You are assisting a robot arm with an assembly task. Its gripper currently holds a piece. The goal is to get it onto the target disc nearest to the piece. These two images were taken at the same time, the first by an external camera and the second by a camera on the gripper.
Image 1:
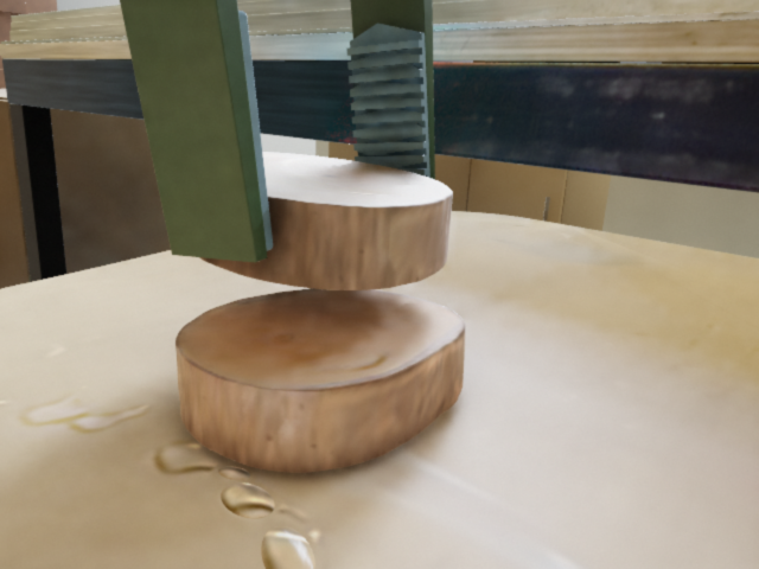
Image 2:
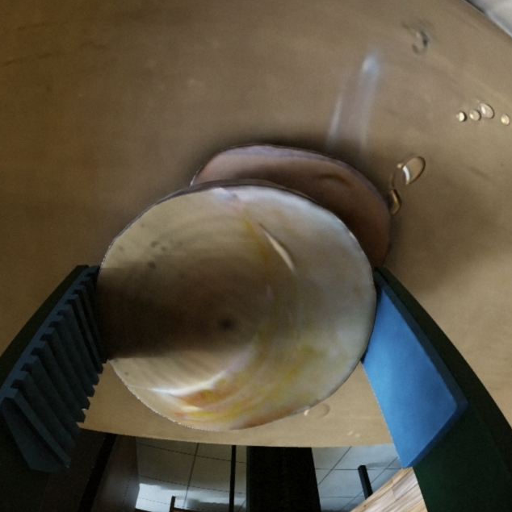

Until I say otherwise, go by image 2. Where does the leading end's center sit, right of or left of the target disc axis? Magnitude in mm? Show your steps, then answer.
Leading end at [235, 301], target disc at [292, 232]
Gap along the axis ≈ 14.7 mm
Pushed straight on, it lands at [237, 281]
Its miss has a component of 62.8 px left
Scale that way ≈ 3.04 px/mm
Offset = 62.8 / 3.04 = 20.7 mm
So: Left, 20.7 mm

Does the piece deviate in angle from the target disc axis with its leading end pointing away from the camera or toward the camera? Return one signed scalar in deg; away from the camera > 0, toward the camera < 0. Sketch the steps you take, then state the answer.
If it were straight, the piece would be seen about 28° from end-on
It's seen about 24° from end-on
Its tail end leans 28 - 24 = 4° toward the camera, so its leading end points away from the camera
So: +4

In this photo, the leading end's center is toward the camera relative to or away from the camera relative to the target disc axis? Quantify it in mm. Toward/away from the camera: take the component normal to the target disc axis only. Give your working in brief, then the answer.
Image 2: leading end at [235, 301], target disc at [292, 232]
Image 1: leading end at [313, 243], target disc at [330, 327]
Let g be the gap along the axis, d the offset away from image 2's camera, and s the offset to the right in image 2
s ≈ -20.6 mm
In image 2 it looks 9.5 mm out along the axis: 0.3 g + 0.89 d + 0.34 s = 9.5
In image 1 it looks 22.4 mm out along the axis: 0.93 g + 0.13 d - 0.33 s = 22.4
Solving: g = 14.9 mm, d = 13.5 mm
So: Away, 13.5 mm
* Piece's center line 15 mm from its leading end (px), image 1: [318, 188]
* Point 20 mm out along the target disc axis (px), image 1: [333, 246]
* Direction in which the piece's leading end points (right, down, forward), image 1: [-0.12, 0.94, 0.32]
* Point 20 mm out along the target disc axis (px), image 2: [303, 253]
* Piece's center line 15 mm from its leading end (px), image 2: [233, 325]
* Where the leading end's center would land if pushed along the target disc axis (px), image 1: [312, 295]

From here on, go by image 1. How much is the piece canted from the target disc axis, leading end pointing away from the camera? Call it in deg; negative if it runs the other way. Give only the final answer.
+2

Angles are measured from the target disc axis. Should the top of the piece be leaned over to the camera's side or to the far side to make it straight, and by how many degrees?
To the far side, 2 degrees.
